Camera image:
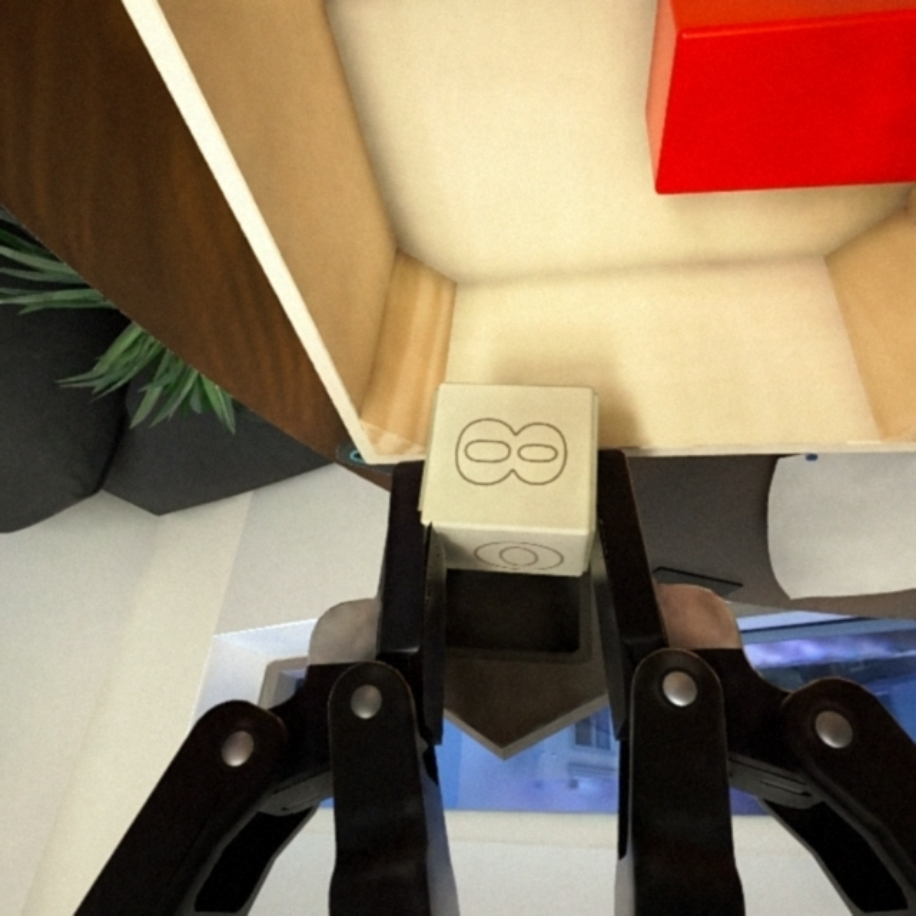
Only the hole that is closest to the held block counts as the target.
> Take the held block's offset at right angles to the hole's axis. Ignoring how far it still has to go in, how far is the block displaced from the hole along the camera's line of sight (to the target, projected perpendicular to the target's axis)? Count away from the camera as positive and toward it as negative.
+7.7 mm
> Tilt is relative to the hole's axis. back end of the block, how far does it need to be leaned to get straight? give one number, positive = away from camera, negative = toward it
+9°
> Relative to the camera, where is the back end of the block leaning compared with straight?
Toward the camera
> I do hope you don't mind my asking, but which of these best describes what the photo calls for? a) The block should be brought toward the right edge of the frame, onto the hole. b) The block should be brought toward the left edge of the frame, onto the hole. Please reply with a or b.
b
